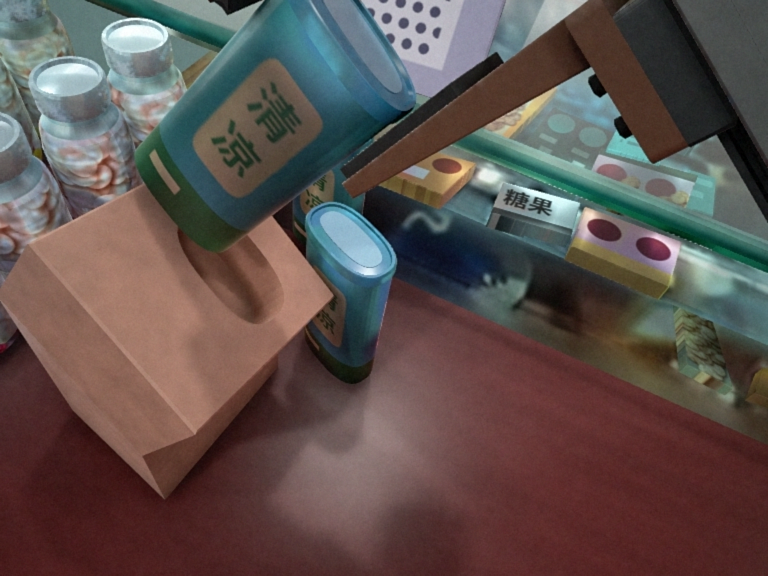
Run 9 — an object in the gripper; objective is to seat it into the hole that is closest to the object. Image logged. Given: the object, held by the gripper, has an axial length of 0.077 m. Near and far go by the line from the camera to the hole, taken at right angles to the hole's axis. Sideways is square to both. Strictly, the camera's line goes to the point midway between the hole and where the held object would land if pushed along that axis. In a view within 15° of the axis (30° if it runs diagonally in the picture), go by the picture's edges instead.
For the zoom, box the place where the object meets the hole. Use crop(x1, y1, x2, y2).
crop(40, 0, 500, 460)
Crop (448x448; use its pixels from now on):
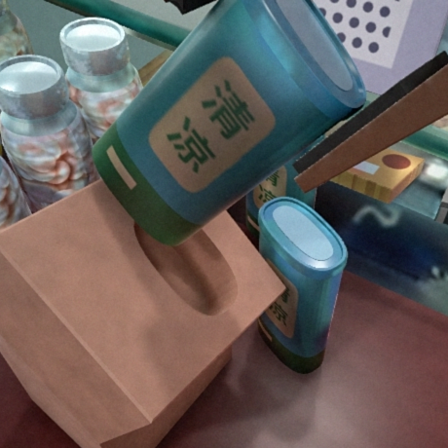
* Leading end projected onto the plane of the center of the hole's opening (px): [134, 201]
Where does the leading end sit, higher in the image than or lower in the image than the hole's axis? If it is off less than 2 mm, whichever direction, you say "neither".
Higher
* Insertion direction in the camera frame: [-0.65, 0.34, 0.68]
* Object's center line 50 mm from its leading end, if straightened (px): [228, 102]
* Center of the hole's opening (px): [188, 258]
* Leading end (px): [144, 191]
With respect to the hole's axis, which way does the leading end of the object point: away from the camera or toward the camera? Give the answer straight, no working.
Toward
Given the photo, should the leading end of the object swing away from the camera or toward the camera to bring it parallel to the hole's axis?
Away
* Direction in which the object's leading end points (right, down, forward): [-0.70, 0.38, 0.61]
